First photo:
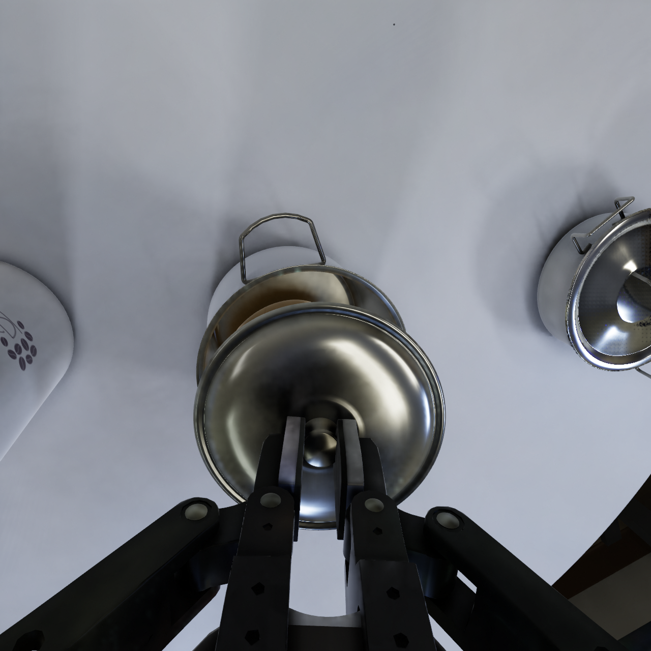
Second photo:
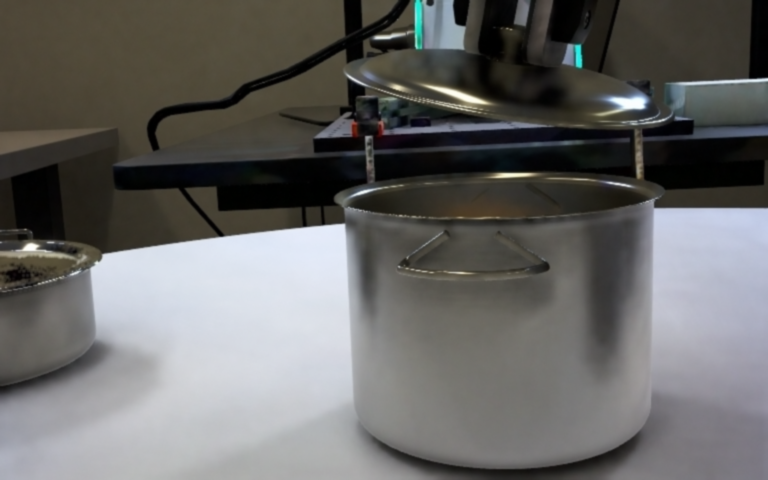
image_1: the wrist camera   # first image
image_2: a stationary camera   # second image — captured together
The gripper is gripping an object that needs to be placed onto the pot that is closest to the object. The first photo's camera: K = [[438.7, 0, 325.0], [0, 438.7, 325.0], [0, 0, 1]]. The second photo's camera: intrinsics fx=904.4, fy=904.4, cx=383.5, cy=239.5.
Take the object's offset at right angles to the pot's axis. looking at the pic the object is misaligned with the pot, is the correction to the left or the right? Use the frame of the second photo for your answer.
to the left

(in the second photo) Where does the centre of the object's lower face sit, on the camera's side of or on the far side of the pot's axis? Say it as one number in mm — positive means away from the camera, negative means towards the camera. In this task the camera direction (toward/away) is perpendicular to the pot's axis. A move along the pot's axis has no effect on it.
8.3

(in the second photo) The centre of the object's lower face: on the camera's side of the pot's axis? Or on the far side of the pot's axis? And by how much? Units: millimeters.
Far side, 8.3 mm

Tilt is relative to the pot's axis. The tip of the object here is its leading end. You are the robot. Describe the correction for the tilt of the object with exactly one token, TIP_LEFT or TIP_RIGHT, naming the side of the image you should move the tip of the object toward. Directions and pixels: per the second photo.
TIP_RIGHT

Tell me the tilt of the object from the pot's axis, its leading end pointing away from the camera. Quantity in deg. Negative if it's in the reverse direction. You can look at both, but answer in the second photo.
7

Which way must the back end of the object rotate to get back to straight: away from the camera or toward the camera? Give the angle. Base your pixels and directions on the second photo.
Away from the camera, 7°
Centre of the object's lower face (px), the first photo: (320, 424)
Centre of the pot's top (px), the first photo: (308, 371)
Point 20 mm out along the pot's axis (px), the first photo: (317, 392)
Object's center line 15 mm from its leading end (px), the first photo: (320, 445)
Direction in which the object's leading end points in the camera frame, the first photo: [-0.02, -0.27, 0.96]
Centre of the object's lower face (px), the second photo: (506, 89)
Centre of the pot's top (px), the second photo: (495, 190)
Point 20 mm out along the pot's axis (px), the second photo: (494, 122)
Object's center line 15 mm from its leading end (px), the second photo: (514, 38)
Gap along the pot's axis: 28.8 mm
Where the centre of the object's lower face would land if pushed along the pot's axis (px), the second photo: (507, 186)
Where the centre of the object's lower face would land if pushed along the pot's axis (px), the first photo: (306, 389)

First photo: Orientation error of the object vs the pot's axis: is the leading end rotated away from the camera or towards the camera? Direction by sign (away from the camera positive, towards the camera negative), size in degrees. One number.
8

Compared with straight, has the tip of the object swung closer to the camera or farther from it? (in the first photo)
farther

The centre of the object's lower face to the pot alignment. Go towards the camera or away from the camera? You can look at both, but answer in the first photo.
Towards

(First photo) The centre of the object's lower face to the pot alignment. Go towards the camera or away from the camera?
Towards
